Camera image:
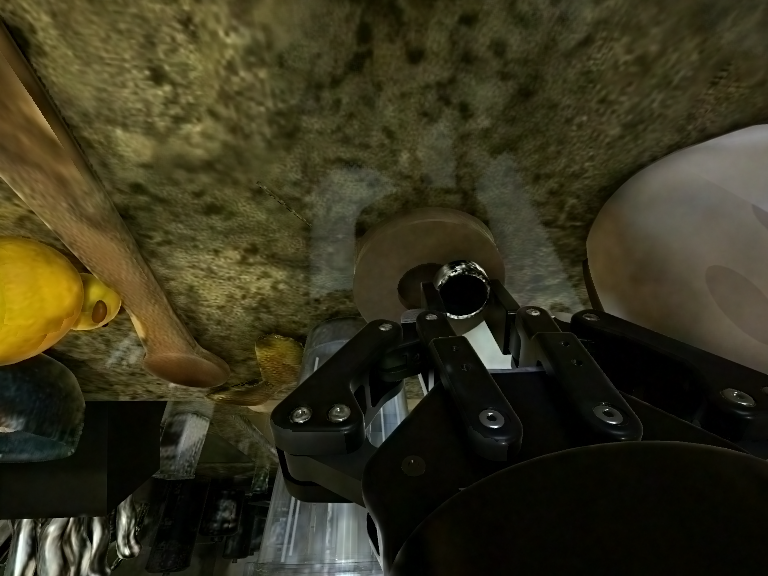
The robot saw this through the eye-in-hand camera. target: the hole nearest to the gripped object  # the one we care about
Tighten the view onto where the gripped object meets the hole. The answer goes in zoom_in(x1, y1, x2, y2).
zoom_in(350, 180, 540, 370)
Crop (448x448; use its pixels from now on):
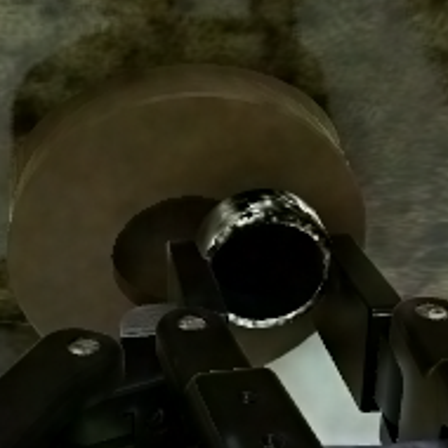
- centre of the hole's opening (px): (185, 259)
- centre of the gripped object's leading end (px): (257, 245)
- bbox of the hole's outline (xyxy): [111, 196, 260, 317]
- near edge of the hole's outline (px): (166, 199)
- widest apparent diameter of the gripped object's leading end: 133 px
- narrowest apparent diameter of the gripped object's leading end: 108 px
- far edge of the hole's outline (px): (202, 314)
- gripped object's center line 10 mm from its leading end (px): (265, 270)
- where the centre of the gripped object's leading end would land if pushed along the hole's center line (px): (254, 238)
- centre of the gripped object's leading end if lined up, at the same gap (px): (186, 267)
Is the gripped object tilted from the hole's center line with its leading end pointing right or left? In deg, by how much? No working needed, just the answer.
right, 0.4°
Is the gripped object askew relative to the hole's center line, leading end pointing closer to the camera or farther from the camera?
farther
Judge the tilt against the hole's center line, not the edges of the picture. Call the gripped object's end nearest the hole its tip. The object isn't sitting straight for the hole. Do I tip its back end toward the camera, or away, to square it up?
Away
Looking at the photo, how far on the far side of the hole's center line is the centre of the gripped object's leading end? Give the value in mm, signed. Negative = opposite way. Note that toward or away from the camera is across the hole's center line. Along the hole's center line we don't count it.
-1
